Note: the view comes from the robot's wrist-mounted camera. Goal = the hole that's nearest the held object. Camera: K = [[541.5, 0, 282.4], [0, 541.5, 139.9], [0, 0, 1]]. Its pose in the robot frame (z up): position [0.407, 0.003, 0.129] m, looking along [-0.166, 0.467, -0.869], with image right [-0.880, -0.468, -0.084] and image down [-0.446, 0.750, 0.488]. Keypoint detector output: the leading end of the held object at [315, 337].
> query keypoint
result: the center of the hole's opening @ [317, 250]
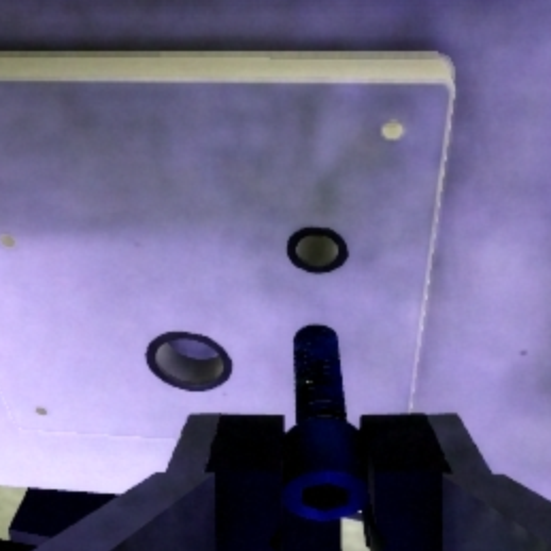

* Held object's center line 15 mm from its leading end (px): [319, 411]
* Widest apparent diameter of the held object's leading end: 45 px
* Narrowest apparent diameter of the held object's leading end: 30 px
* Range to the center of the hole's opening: 11.7 cm
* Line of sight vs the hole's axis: 41°
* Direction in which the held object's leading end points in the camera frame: [0.00, -0.49, 0.87]
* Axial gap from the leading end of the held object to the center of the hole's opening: 18.1 mm
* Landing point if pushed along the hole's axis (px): [318, 269]
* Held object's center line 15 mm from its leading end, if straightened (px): [312, 411]

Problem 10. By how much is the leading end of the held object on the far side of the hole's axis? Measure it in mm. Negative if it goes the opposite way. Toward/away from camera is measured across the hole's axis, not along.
5.3

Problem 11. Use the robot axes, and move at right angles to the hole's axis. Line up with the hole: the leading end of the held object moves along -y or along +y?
-y

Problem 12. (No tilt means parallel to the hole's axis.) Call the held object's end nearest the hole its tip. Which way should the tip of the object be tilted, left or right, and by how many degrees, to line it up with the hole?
Right, 5 degrees

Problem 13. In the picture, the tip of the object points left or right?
left

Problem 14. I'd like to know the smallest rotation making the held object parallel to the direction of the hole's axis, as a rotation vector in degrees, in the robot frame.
[-2, 4, 0]

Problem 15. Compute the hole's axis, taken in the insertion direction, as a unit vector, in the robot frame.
[0.00, 0.00, -1.00]
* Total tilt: 5°
